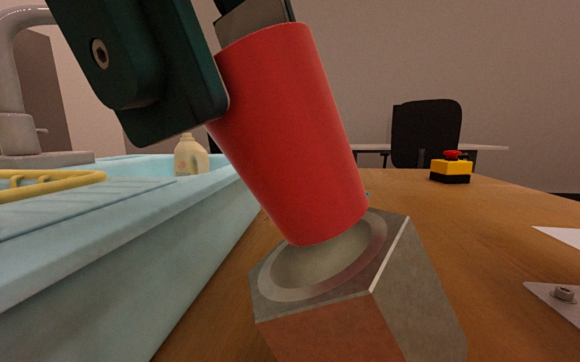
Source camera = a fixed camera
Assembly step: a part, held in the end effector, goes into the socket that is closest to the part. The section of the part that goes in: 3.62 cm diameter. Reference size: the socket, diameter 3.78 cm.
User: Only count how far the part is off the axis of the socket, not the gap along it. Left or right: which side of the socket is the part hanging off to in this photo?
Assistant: right

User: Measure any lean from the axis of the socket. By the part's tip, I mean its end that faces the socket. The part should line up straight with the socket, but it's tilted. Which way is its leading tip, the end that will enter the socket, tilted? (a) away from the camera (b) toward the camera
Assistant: a

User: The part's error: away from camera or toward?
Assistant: Away from the camera.

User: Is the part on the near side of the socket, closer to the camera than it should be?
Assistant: No

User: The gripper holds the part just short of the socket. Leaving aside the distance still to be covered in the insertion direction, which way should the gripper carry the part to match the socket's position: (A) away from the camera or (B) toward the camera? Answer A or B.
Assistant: B
